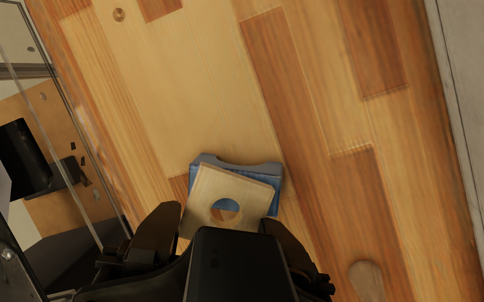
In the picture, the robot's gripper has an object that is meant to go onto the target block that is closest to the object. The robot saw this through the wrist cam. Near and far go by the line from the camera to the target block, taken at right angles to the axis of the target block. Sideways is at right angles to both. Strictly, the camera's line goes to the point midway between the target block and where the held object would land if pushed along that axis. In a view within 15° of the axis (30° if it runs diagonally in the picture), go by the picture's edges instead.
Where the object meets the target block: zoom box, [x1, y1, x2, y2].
[150, 132, 320, 302]
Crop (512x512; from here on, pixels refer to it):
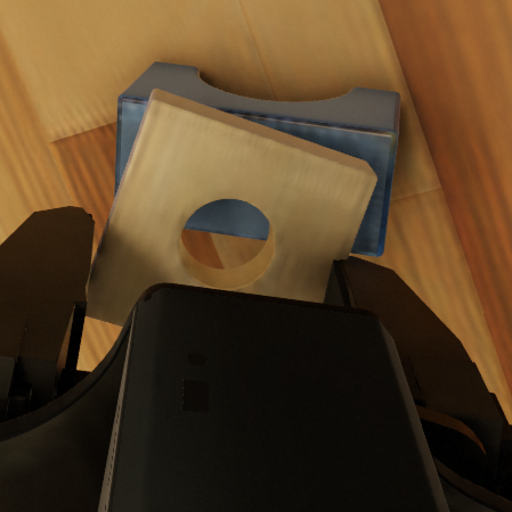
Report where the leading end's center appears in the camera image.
(226, 224)
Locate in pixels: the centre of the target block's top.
(249, 177)
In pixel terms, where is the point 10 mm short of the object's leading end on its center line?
(229, 243)
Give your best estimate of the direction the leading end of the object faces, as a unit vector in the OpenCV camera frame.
[-0.10, -0.16, 0.98]
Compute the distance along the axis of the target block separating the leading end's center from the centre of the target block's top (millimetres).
22.8
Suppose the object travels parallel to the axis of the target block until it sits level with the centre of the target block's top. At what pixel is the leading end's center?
(248, 179)
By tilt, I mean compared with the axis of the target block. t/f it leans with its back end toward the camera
true
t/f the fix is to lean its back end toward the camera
false
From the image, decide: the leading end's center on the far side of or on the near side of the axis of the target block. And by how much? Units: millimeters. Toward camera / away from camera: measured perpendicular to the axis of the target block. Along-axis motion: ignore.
0.4 mm to the far side
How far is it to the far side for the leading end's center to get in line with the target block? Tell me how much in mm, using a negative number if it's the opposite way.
-0.4
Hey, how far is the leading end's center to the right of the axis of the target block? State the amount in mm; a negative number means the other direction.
-0.2
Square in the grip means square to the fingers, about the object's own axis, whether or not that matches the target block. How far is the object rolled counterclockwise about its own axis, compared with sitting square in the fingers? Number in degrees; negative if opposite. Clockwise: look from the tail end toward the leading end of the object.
-9
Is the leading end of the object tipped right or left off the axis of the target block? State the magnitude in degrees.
11° left
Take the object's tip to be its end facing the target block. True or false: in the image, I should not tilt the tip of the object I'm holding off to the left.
True
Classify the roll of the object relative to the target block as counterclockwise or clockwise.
Clockwise
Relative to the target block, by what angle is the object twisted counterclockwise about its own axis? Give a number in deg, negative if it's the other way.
-15
